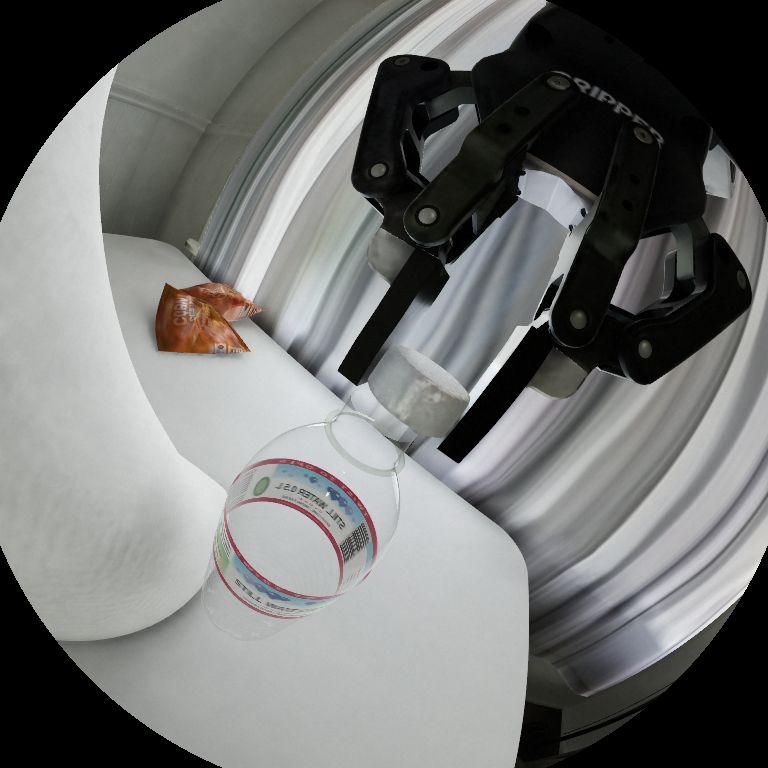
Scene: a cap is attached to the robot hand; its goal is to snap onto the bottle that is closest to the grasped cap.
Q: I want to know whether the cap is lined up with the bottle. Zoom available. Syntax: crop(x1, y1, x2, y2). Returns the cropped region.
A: crop(310, 330, 460, 480)
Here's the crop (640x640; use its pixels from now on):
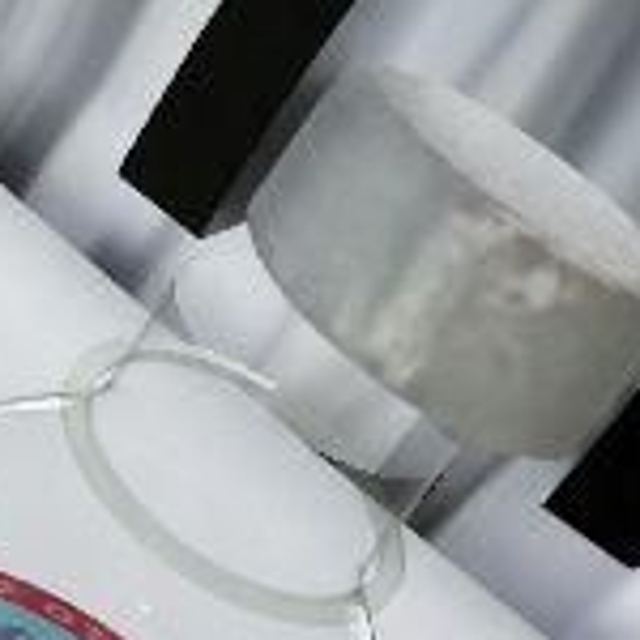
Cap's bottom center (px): [425, 318]
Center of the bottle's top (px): [321, 359]
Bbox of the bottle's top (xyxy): [176, 253, 459, 480]
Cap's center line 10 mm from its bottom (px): [511, 199]
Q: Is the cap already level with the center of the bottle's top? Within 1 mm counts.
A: No
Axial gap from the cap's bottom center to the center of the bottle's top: 6.0 mm
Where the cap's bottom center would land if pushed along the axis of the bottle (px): [376, 383]
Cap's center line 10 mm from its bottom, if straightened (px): [512, 200]
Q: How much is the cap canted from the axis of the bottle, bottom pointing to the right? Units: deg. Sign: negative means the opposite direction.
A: 1
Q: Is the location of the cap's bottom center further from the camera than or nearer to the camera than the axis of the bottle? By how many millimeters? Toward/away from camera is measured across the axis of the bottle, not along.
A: 2.1 mm further
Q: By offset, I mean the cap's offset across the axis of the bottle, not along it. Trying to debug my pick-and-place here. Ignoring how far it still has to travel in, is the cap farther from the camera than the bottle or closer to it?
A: Farther
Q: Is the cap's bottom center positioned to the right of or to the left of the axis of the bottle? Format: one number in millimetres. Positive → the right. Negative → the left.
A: 3.9
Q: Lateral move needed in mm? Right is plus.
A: -3.9 mm
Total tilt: 1°
